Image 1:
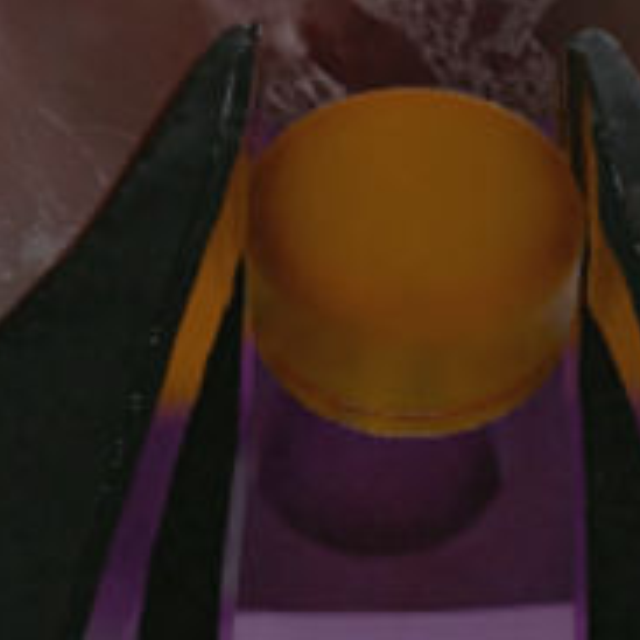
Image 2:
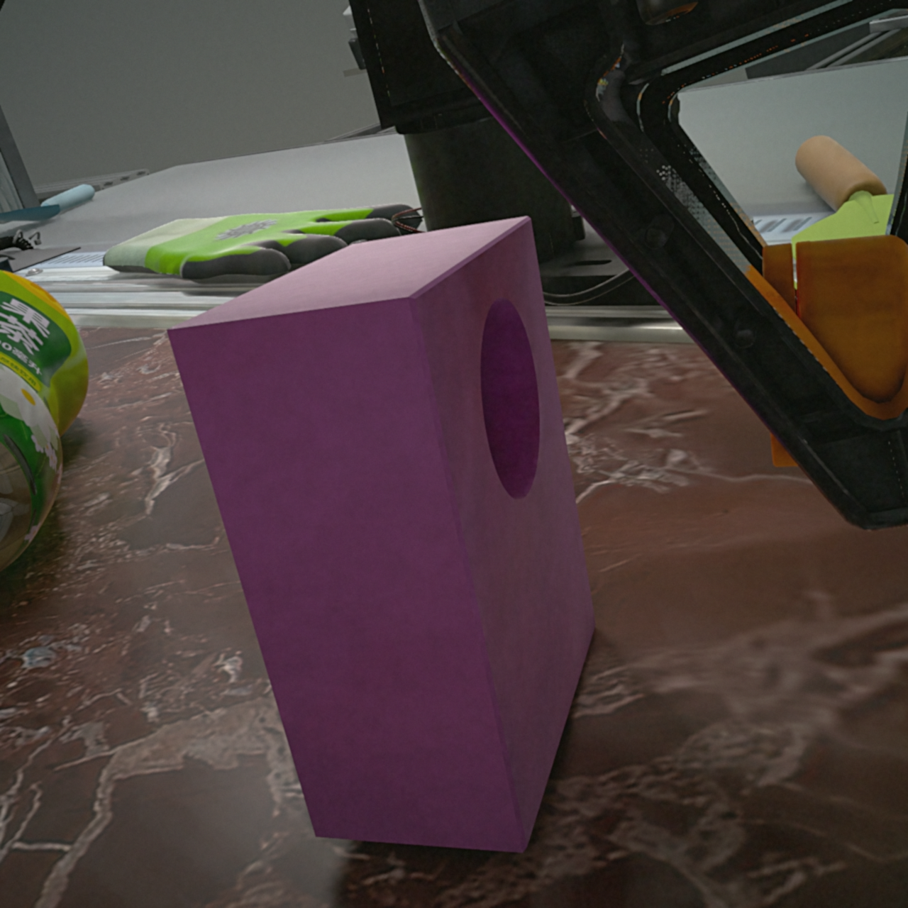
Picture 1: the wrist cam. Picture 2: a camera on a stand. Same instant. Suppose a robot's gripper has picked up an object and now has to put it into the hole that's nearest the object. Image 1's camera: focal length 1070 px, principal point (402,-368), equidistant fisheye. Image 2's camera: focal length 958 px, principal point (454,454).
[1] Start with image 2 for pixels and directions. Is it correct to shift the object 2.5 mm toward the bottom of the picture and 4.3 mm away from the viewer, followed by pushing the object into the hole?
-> Yes. It's already straight, so go ahead.
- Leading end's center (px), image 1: (411,307)
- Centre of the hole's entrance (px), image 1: (378,445)
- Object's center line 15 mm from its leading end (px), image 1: (413,210)
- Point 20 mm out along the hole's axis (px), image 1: (376,369)
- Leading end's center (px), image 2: (768,357)
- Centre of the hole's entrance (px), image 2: (513,398)
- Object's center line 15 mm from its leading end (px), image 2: (887,348)
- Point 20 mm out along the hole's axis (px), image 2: (641,386)
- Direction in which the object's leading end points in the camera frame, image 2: [-0.94, 0.04, 0.34]
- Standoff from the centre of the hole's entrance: 38.4 mm
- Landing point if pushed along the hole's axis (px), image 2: (503,383)
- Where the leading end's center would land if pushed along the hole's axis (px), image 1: (407,469)

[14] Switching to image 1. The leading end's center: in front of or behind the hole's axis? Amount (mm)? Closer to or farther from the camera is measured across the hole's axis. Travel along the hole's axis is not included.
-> In front, 3.5 mm
